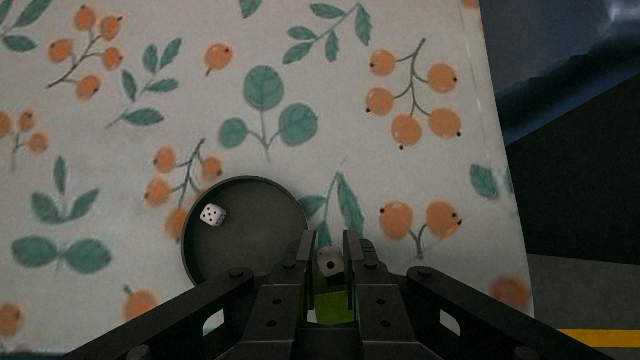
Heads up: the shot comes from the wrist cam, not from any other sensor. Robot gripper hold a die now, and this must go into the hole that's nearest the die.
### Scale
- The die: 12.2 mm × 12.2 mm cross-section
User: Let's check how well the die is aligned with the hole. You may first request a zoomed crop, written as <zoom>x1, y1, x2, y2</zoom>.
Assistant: <zoom>290, 220, 390, 320</zoom>
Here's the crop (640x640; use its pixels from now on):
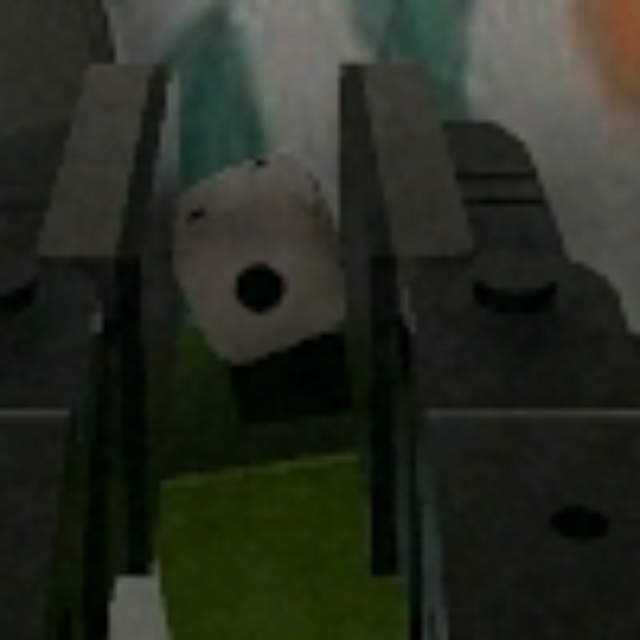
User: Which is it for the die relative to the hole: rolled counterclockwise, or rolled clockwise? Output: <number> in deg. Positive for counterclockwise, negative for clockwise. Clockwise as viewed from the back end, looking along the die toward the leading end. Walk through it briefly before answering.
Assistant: Across its leading end, its midline runs from (225, 347) to (357, 294)
Matched to the hole, that would run from (225, 348) to (357, 293)
So it's rolled about 1° clockwise
So: -1
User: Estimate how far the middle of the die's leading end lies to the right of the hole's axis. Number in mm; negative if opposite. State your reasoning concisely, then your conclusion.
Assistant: Leading end at (291, 321), hole at (315, 373)
Gap along the axis ≈ 3.8 mm
Pushed straight in, it lands at (298, 366)
Its miss has a component of 14.7 px left
Scale that way ≈ 12.55 px/mm
Offset = 14.7 / 12.55 = 1.2 mm
So: -1.2
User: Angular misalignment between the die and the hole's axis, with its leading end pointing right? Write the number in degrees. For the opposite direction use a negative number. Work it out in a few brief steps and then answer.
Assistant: Leading end at (291, 321)
10 mm back along its center line: (239, 212)
If it were straight, that would be at (271, 202)
The difference has a component of 32.5 px left
At about 12.63 px/mm, that's 32.5 / 12.63 = 2.6 mm
Its back end leans asin(2.6 / 10) = 15° that way, so its leading end points right
So: +15
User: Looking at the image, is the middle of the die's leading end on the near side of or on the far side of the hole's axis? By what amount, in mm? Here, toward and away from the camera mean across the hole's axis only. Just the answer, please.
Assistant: 1.7 mm to the far side
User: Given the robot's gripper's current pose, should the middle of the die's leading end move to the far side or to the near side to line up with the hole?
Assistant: Near side
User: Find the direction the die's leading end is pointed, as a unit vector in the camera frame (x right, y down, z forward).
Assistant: [0.41, 0.90, 0.13]
